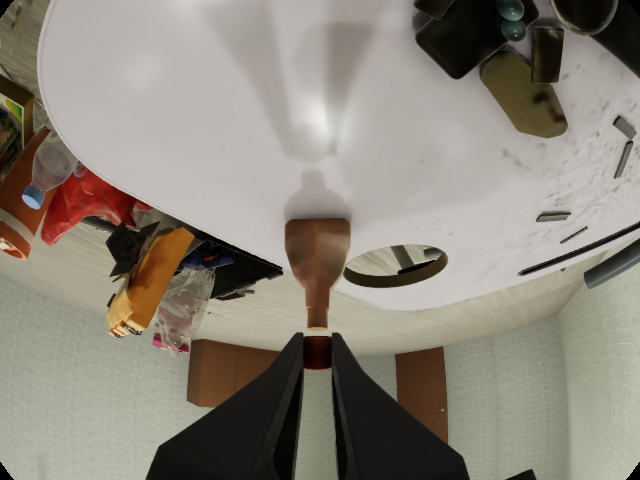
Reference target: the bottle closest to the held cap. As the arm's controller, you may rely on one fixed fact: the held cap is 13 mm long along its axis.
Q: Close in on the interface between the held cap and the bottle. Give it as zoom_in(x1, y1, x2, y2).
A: zoom_in(260, 280, 360, 380)
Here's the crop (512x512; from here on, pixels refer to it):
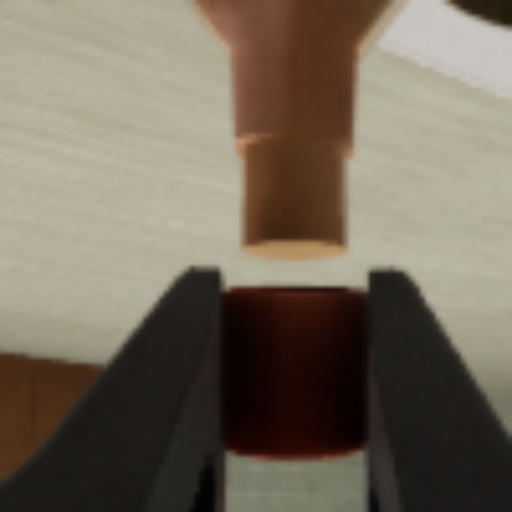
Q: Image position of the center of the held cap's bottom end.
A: x=295, y=288
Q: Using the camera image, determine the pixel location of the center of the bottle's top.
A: x=295, y=251
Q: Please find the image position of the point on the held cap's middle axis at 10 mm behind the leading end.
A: x=294, y=410
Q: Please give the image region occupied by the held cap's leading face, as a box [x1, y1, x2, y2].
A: [215, 285, 374, 292]
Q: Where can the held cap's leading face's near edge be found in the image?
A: x=295, y=292
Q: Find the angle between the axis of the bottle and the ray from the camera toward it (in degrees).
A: 80°
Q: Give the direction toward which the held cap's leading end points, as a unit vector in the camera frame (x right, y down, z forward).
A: [0.00, -0.95, 0.31]
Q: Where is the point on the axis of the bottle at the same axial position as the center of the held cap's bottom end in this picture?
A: x=294, y=305
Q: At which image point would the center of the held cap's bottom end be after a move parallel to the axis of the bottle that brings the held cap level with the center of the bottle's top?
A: x=295, y=229
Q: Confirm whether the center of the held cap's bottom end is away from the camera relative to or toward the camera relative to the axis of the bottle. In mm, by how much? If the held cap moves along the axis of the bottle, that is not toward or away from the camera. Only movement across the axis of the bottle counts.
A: Unclear from this view: probably between 13.0 mm toward and 2.0 mm toward. I'd look again from closer, or from another side.
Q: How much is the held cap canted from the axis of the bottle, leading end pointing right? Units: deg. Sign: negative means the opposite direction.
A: 0
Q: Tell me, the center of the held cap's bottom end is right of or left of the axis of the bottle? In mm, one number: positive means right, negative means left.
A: 0.0
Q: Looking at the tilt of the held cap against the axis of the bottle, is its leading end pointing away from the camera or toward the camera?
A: toward
